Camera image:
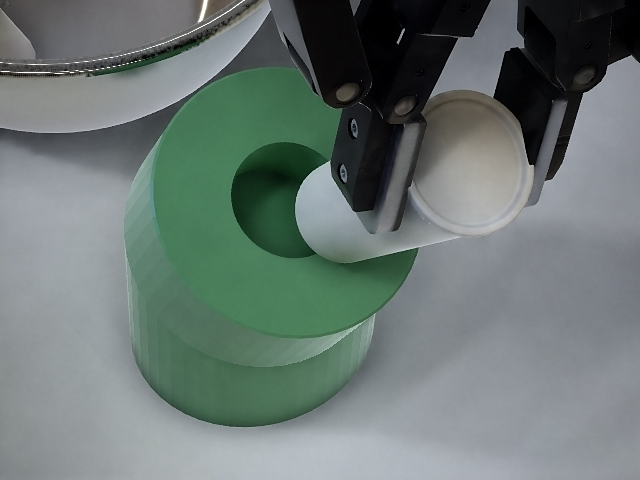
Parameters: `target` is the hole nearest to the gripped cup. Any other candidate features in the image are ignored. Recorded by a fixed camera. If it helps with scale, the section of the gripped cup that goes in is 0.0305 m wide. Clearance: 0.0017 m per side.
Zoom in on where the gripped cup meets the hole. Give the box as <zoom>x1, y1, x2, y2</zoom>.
<zoom>190, 0, 520, 330</zoom>
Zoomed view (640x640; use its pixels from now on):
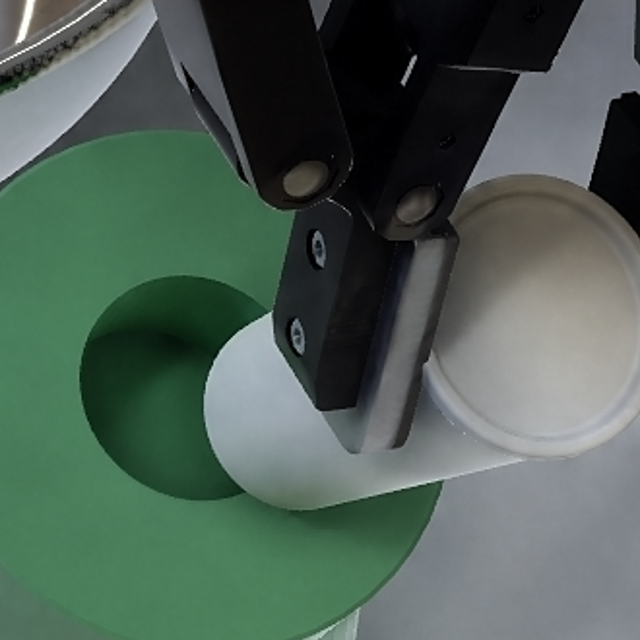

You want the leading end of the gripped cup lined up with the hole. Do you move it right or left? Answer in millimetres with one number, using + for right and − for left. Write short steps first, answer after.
Leading end at (293, 413), hole at (193, 387)
Gap along the axis ≈ 3.4 mm
Pushed straight in, it lands at (286, 419)
Its miss has a component of 93.3 px right
Scale that way ≈ 6.67 px/mm
Offset = 93.3 / 6.67 = 14.0 mm
So: -14.0

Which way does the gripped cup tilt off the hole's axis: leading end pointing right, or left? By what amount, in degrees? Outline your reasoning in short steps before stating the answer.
Leading end at (293, 413)
50 mm back along its center line: (445, 352)
If it were straight, that would be at (406, 304)
The difference has a component of 39.8 px right
At about 7.18 px/mm, that's 39.8 / 7.18 = 5.5 mm
Its back end leans asin(5.5 / 50) = 6° that way, so its leading end points left
So: Left, 6°

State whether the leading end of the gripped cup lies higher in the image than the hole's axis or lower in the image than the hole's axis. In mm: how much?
Lower, 3.6 mm

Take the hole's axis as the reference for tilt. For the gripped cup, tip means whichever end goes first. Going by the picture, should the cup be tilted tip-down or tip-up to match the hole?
tip-down

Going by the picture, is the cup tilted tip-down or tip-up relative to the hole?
tip-up

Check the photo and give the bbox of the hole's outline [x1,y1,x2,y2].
[79, 276, 305, 500]

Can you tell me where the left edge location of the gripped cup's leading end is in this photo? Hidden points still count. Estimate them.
(201, 402)

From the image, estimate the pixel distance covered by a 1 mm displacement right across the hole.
6.7

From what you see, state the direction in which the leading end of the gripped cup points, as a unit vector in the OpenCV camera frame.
[-0.39, 0.15, 0.91]
